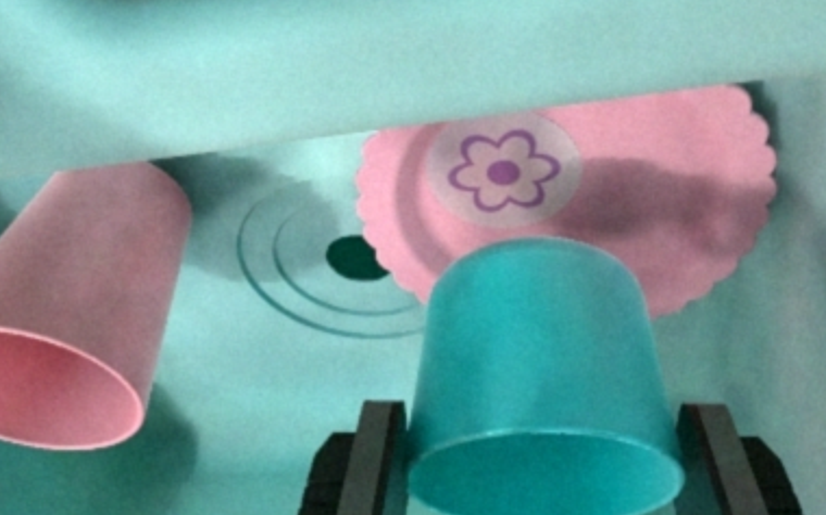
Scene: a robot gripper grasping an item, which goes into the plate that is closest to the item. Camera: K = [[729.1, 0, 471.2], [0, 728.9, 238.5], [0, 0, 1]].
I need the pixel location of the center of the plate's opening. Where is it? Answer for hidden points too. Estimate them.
x=552, y=214
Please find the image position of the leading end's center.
x=534, y=288
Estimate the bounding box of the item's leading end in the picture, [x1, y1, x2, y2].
[441, 230, 628, 335]
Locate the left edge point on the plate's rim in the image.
x=381, y=226
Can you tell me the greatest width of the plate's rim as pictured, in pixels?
352
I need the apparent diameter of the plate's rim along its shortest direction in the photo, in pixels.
254
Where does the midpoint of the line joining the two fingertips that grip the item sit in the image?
x=541, y=455
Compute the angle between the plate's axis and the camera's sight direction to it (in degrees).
44
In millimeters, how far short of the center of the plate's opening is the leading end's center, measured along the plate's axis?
17.8 mm
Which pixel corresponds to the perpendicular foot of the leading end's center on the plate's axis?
x=557, y=274
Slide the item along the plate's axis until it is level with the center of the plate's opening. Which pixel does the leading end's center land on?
x=531, y=228
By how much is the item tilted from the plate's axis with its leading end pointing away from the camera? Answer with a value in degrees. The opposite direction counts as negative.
-6
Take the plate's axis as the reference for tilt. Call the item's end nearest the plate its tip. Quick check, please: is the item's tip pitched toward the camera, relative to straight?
Yes
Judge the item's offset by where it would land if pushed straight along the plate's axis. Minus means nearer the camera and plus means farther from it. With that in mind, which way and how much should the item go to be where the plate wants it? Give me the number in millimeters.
-3.8 mm
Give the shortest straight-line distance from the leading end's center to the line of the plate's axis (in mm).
6.2
